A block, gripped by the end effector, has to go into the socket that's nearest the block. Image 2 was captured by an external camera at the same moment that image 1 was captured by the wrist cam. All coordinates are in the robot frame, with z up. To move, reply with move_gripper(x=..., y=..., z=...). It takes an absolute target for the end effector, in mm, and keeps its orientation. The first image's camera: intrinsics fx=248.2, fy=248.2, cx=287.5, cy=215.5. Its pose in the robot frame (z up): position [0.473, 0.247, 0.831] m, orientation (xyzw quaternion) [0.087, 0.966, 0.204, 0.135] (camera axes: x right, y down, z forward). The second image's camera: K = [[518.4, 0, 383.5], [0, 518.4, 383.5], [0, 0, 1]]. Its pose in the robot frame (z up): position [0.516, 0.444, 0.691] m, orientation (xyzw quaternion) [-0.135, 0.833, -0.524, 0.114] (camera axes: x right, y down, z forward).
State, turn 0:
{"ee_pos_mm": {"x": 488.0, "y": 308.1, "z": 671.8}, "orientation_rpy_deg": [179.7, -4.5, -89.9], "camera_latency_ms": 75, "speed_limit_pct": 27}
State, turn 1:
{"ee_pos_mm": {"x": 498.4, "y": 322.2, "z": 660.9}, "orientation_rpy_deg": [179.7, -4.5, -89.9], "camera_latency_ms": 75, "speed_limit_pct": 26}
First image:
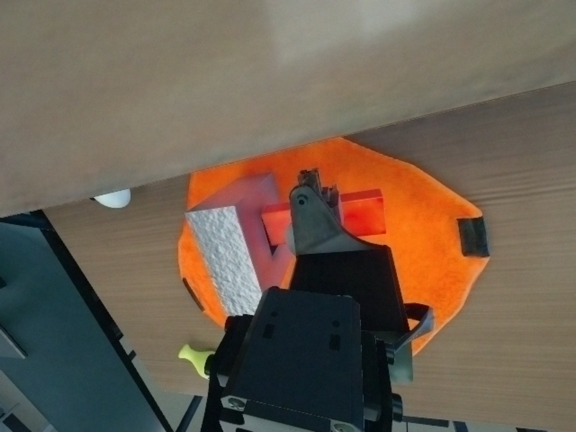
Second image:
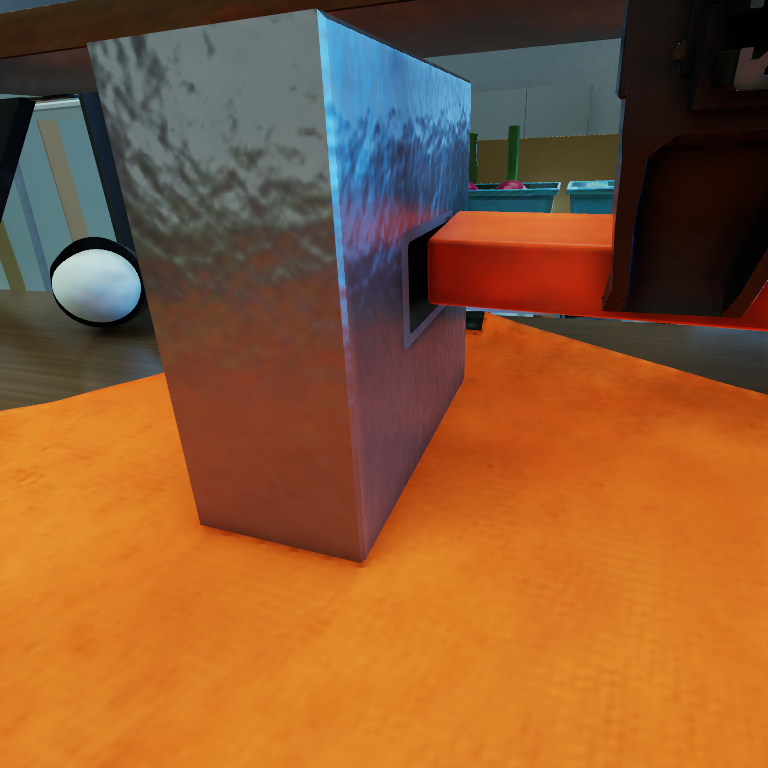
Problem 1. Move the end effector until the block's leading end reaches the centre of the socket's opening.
move_gripper(x=499.1, y=329.9, z=658.3)

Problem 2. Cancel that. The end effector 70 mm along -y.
move_gripper(x=498.4, y=252.2, z=660.9)
